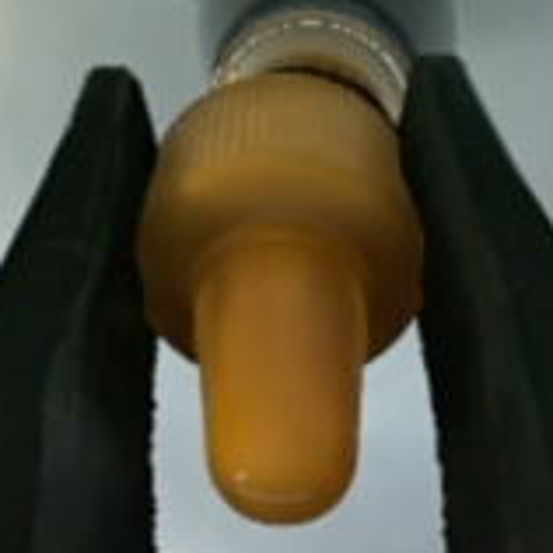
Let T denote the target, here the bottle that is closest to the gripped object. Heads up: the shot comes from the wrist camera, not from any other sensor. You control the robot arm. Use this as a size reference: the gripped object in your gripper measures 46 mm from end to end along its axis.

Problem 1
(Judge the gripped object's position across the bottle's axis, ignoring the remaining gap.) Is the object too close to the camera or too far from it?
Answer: Too far
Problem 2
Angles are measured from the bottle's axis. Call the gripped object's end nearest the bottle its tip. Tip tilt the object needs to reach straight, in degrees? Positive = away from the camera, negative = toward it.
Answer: +5°
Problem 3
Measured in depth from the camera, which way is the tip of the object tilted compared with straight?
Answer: Toward the camera
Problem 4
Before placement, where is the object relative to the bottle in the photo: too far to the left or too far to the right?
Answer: It's too far to the left.
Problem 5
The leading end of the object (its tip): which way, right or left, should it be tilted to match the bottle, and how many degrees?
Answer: Right, 7°
